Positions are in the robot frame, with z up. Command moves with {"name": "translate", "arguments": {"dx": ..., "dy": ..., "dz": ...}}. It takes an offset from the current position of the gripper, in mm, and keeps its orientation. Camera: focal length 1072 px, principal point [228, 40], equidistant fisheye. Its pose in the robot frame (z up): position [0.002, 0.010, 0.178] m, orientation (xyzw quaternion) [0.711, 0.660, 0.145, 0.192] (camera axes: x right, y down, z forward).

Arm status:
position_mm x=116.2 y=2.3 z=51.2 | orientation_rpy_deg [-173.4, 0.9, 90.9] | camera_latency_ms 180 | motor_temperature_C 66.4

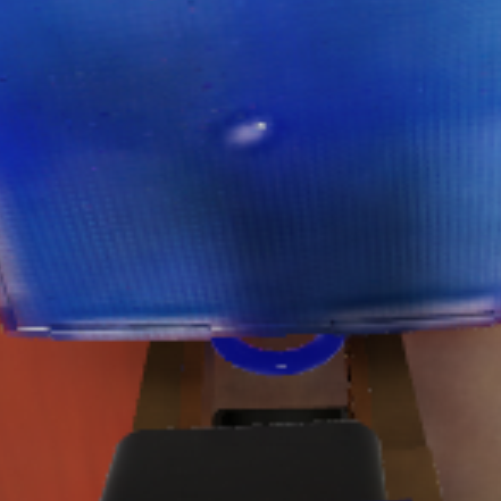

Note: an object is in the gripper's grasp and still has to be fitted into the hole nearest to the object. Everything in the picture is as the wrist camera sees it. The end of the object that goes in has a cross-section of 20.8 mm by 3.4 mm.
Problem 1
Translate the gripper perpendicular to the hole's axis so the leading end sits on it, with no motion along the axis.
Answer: {"name": "translate", "arguments": {"dx": 0.5, "dy": 0.2, "dz": 1.6}}

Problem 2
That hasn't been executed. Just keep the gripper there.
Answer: {"name": "translate", "arguments": {"dx": 0.0, "dy": 0.0, "dz": 0.0}}
